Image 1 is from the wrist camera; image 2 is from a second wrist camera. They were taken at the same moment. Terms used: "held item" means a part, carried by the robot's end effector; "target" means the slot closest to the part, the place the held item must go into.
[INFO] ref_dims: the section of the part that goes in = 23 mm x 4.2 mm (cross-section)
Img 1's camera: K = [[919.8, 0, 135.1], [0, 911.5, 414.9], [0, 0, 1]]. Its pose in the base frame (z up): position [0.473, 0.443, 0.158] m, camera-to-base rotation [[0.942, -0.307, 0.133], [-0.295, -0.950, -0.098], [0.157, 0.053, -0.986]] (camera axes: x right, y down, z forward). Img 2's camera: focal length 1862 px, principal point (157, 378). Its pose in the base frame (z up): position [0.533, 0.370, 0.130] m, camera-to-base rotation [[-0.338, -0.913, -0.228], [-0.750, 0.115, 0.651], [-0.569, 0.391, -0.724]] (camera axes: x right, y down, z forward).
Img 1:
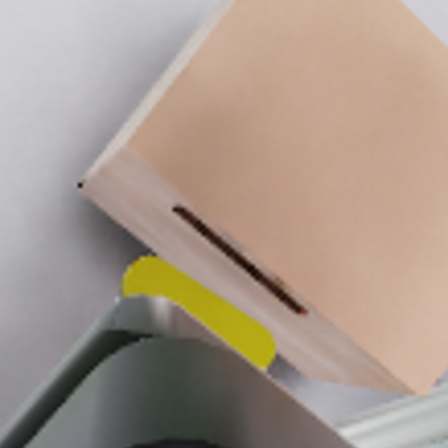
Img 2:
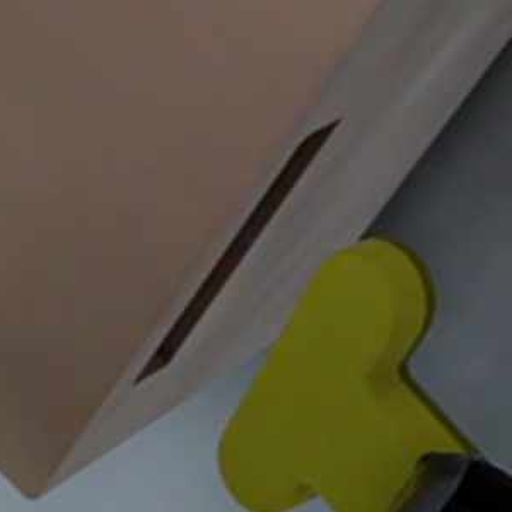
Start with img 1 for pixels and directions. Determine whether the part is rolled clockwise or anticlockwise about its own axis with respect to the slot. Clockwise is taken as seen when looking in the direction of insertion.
Anticlockwise

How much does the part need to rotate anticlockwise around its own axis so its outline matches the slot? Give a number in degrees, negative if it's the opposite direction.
-7

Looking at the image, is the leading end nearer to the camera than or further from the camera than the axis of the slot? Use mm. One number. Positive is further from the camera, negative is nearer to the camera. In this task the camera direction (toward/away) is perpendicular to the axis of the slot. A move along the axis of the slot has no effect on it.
-2

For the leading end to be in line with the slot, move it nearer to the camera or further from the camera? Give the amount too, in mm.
2 mm further

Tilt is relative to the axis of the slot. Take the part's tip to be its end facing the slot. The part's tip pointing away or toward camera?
away

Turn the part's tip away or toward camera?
toward

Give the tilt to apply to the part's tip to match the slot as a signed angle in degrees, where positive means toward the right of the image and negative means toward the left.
+4°

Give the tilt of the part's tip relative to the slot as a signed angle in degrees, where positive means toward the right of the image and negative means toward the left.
-4°
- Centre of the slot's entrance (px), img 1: (241, 262)
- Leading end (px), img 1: (214, 295)
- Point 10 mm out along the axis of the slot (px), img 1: (198, 319)
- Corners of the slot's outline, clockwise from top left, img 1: (170, 208), (180, 204), (313, 315), (298, 315)
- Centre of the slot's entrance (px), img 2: (231, 258)
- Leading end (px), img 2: (282, 341)
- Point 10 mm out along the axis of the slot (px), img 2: (340, 360)
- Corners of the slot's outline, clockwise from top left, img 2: (304, 136), (343, 116), (168, 364), (128, 389)
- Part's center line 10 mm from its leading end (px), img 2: (381, 452)
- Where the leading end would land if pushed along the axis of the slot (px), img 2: (211, 275)
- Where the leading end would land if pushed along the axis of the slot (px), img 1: (242, 257)

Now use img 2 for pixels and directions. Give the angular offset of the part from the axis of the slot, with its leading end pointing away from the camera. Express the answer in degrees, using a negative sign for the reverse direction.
+10

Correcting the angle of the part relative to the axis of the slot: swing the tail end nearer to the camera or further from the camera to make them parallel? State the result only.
Further
